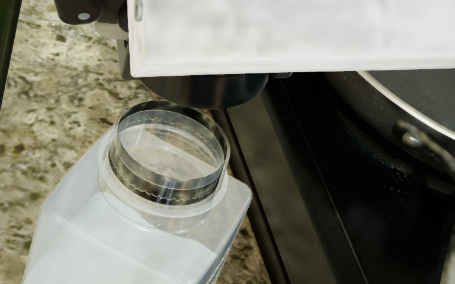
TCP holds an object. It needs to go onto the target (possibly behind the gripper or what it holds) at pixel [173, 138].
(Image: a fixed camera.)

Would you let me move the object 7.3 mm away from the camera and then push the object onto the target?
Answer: No. That move goes the wrong way. Swing the object's rear end 8° right, pivoting on its lower end. Shift the object 7.3 mm toward the camera. Then push it straight on.
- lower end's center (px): [199, 64]
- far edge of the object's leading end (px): [213, 25]
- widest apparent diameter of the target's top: 120 px
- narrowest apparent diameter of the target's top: 78 px
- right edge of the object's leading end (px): [267, 80]
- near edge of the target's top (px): [159, 177]
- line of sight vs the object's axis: 52°
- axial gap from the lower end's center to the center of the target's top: 34.6 mm
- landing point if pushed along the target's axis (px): [177, 127]
